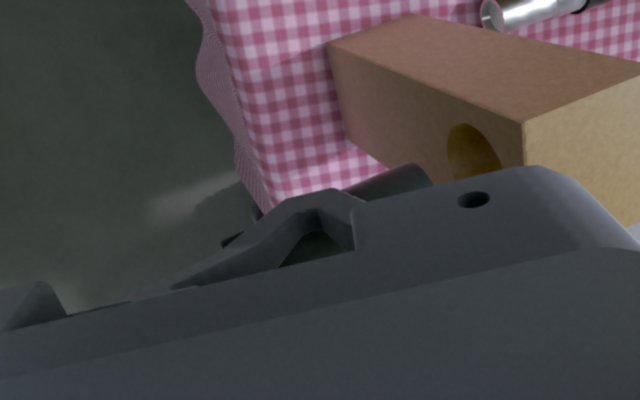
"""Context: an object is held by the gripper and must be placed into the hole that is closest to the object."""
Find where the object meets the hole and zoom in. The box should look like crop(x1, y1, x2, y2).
crop(180, 0, 560, 380)
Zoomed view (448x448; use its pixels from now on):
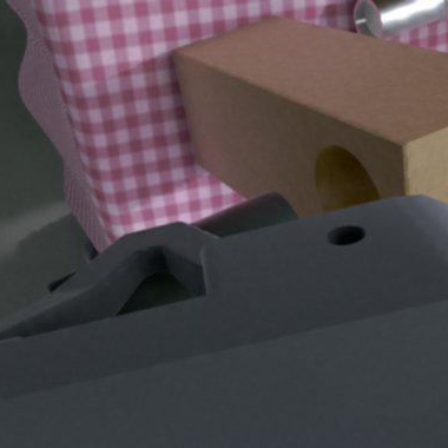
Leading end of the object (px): (285, 234)
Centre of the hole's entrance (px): (347, 200)
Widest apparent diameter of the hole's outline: 117 px
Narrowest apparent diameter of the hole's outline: 57 px
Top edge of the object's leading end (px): (266, 191)
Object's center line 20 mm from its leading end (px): (206, 269)
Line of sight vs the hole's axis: 62°
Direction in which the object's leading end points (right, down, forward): [0.90, -0.38, 0.23]
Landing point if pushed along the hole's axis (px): (344, 209)
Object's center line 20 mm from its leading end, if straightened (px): (206, 267)

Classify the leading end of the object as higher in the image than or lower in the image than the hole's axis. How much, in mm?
2 mm lower

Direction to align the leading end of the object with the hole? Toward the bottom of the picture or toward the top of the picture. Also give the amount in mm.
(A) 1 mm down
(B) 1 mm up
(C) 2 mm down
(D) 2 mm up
D

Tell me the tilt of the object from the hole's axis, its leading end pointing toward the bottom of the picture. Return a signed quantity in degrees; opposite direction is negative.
-1

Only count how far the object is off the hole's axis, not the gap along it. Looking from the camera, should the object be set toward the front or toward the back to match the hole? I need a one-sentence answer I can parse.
It should be set toward the front.

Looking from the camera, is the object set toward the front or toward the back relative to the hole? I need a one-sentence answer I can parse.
It is set toward the back.
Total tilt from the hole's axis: 1°
